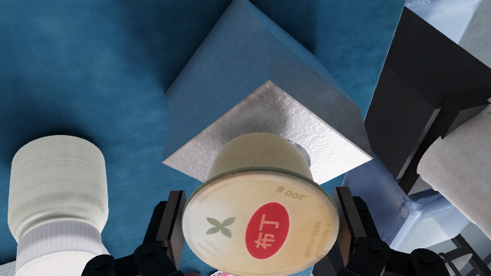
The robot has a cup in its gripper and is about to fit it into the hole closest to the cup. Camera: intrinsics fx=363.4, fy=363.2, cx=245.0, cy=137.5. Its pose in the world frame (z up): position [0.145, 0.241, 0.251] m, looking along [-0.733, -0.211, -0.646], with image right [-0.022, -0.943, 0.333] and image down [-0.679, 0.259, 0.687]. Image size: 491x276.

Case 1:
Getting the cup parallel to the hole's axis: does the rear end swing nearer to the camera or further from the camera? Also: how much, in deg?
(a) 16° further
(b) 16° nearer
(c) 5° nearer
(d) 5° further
a

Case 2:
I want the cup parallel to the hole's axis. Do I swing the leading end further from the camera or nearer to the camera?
Nearer

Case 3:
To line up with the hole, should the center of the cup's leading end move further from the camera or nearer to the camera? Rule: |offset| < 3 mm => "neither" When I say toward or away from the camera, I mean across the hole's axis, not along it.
Further

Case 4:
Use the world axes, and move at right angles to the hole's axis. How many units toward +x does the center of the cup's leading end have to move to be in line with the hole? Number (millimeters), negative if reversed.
-20.7

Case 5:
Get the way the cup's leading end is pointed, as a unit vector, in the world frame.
[-0.23, -0.35, -0.91]

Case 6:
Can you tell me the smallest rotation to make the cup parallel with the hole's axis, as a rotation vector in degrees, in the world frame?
[1, -15, 6]

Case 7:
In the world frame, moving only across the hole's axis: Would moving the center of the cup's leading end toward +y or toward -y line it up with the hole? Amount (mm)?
3.6 mm -y

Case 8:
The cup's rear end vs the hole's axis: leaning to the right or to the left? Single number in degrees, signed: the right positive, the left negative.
0

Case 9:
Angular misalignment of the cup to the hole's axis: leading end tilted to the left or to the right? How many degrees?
0°

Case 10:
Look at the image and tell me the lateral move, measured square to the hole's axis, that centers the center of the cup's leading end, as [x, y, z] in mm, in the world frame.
[-20.7, -3.6, 0.2]

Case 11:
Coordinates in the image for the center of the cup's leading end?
(259, 168)

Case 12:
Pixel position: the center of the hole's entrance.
(263, 165)

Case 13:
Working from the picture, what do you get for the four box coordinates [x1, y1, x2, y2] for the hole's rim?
[217, 135, 310, 190]

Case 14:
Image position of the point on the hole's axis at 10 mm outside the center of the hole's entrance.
(264, 178)

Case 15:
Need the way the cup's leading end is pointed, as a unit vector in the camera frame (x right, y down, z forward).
[0.03, -0.56, 0.83]

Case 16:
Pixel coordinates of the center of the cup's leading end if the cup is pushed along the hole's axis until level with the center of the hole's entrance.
(258, 147)

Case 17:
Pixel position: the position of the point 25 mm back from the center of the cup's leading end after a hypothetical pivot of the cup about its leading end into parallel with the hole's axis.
(260, 204)
